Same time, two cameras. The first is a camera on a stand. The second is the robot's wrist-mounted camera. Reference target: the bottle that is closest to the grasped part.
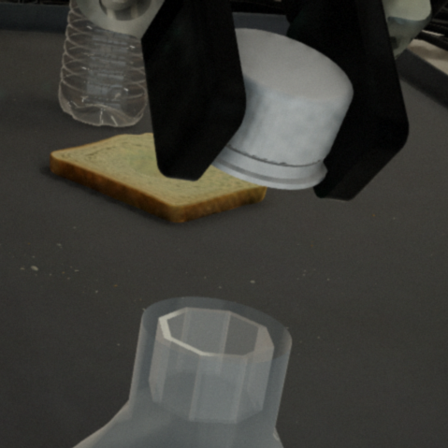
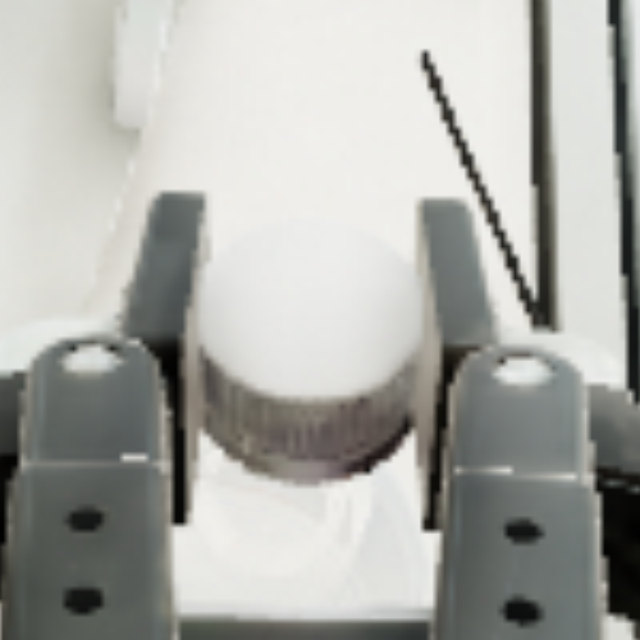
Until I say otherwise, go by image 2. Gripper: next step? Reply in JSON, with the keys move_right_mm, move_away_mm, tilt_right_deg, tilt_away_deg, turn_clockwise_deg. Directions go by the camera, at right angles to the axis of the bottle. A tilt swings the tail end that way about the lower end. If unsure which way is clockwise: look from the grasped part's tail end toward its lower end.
{"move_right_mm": 0.1, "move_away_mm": -0.2, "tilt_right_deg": 9, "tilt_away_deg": -10, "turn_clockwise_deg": 0}
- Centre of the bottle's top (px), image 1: [216, 332]
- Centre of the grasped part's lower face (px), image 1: [250, 146]
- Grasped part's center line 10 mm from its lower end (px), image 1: [270, 96]
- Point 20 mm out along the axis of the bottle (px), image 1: [234, 229]
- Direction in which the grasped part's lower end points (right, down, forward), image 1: [-0.29, 0.80, 0.52]
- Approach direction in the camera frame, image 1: [-0.13, 0.91, 0.38]
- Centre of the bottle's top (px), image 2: [275, 481]
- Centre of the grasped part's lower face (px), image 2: [307, 386]
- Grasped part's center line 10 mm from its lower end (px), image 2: [309, 337]
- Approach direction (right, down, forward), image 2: [-0.17, 0.33, 0.93]
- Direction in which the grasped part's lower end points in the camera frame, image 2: [-0.06, 0.52, 0.85]
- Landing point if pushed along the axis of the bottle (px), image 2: [275, 480]
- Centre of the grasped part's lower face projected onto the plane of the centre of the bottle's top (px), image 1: [216, 332]
